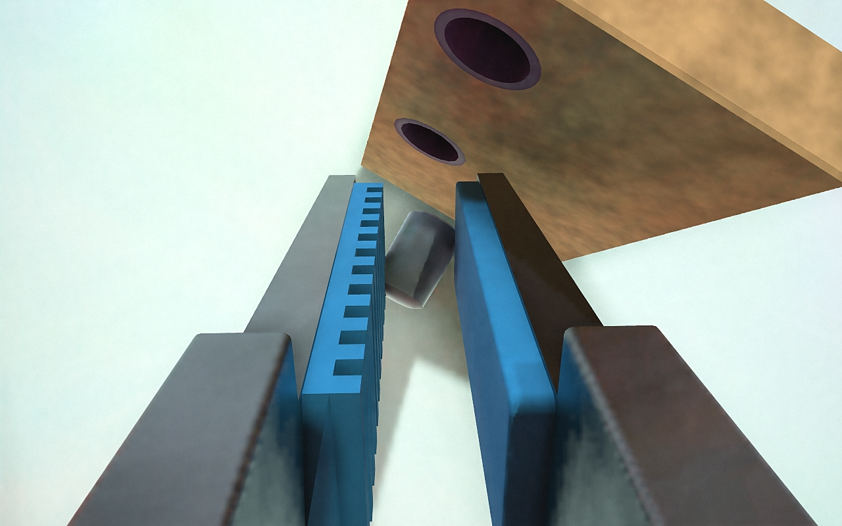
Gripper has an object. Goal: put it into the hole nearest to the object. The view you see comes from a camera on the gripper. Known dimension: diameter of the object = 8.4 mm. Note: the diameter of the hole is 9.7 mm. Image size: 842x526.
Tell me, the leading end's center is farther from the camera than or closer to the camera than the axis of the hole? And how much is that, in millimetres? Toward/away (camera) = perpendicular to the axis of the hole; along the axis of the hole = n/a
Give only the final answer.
Closer, 2.7 mm
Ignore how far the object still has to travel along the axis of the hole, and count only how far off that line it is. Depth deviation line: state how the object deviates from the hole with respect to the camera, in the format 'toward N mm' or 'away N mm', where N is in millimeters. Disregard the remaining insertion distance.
toward 2.7 mm
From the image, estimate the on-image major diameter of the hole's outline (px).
65 px
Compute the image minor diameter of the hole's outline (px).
22 px
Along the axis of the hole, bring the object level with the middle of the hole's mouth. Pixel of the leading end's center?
x=471, y=159
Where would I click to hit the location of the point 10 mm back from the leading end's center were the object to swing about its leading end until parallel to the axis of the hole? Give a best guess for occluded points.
x=403, y=284
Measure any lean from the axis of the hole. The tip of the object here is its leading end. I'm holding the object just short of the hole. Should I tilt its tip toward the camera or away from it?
Toward the camera.
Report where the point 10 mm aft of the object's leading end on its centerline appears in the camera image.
x=403, y=283
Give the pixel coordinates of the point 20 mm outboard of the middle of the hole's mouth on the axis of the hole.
x=364, y=256
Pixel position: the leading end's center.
x=436, y=224
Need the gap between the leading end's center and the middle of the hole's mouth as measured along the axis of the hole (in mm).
11.2 mm
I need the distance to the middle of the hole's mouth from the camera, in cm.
9.6 cm
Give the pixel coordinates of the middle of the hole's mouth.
x=429, y=142
